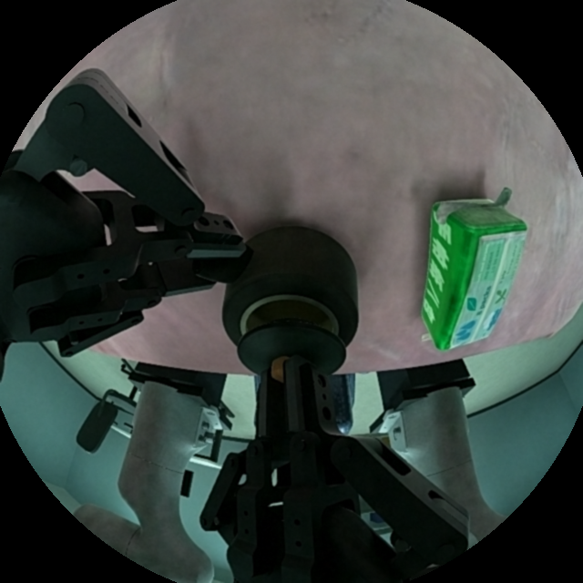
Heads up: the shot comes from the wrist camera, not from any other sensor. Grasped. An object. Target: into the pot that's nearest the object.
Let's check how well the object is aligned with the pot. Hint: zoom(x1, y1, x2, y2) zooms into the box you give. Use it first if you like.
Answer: zoom(190, 260, 370, 440)
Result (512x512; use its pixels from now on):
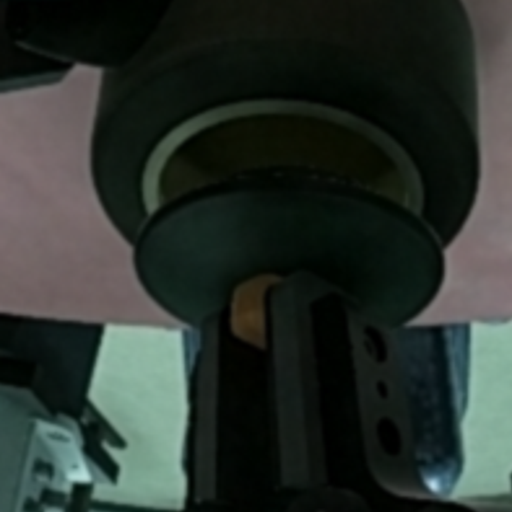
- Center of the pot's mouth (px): (281, 209)
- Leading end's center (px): (290, 231)
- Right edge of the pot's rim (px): (407, 215)
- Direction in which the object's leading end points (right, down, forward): [0.04, -0.65, 0.75]
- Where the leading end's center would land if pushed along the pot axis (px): (292, 208)
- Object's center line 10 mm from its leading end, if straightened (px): (288, 270)
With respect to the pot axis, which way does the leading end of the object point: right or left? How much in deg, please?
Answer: 0°
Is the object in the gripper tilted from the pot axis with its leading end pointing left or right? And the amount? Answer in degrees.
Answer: 0°
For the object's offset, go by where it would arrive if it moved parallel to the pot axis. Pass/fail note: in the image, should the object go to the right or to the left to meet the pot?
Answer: To the left
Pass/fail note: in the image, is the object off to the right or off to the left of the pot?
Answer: Off to the right
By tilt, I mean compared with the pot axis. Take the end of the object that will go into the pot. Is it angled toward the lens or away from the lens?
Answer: Toward the lens
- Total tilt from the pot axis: 3°
